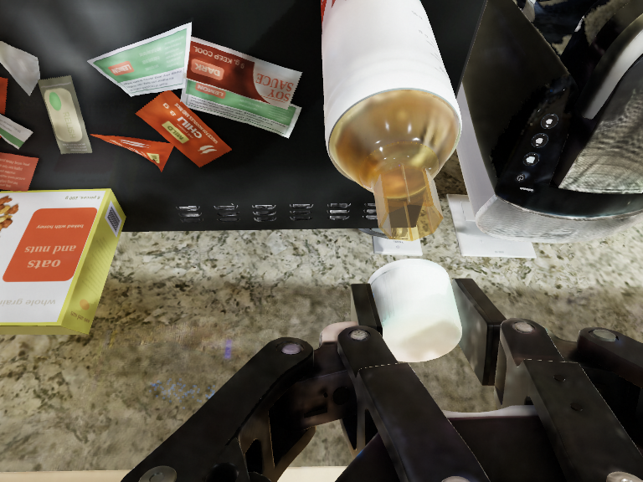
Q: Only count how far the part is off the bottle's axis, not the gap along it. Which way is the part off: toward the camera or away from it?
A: Away from the camera, 2 mm.

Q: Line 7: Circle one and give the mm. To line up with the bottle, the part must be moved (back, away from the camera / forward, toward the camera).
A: Forward, toward the camera, 2 mm

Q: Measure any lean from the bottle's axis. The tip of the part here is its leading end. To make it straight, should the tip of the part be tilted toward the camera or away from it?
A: The tip should be tilted 11° toward the camera.

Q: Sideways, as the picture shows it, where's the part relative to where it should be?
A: Too far left

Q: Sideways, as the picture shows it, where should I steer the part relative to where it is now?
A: Further right
